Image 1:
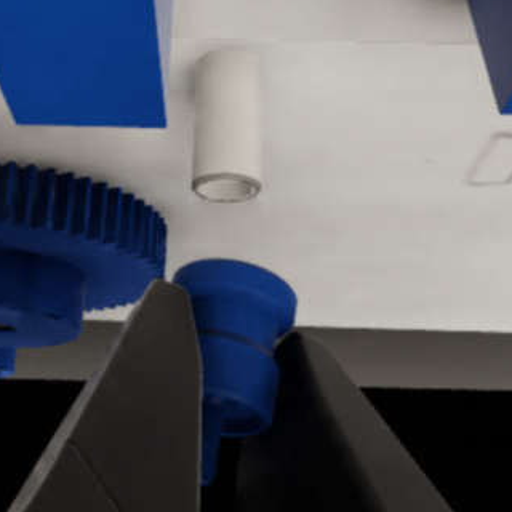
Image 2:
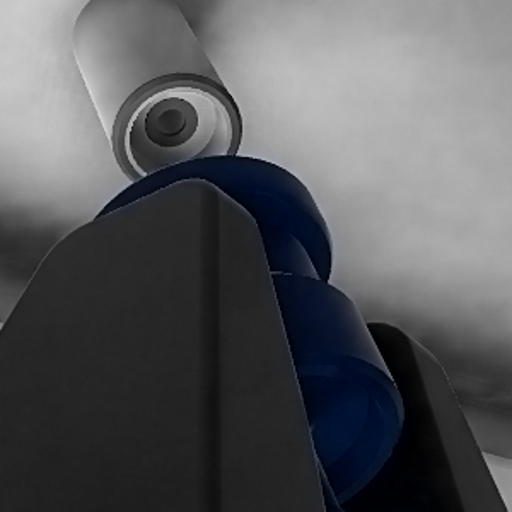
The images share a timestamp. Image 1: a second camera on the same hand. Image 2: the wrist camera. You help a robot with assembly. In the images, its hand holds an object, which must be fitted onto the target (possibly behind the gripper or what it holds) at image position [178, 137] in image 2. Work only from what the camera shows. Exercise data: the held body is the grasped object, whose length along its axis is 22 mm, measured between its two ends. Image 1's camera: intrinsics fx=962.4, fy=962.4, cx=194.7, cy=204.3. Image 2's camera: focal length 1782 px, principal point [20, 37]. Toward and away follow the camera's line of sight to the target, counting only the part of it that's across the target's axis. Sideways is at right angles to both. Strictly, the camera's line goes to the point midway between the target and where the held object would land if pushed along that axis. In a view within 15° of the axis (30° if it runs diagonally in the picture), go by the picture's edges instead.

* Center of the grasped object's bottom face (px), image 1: [235, 289]
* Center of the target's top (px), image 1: [226, 190]
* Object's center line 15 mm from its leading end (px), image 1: [209, 412]
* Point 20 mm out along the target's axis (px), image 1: [222, 356]
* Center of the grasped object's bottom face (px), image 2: [194, 248]
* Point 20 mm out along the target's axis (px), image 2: [258, 297]
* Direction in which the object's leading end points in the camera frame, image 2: [-0.21, -0.59, 0.78]
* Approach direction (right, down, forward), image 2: [-0.13, -0.37, 0.92]
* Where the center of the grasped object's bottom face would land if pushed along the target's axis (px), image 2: [150, 152]
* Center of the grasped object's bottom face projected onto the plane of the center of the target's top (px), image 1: [237, 186]
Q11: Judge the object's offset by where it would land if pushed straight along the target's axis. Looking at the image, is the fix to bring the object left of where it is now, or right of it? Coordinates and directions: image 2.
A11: The fix is to bring it right.
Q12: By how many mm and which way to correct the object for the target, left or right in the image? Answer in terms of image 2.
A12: 2.0 mm right
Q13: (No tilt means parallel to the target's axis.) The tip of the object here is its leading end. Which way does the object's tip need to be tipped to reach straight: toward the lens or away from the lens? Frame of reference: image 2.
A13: Away from the lens, by 15°.
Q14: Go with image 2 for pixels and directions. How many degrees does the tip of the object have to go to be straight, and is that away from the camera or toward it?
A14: 15°, away from the camera
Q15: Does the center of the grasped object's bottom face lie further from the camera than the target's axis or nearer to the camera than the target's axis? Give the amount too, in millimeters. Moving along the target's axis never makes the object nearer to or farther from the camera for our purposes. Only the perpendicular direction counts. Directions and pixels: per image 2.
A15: Further, 0.1 mm
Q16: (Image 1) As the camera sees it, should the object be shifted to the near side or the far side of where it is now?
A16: the far side
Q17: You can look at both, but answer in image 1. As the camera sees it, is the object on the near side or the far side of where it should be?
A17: the near side
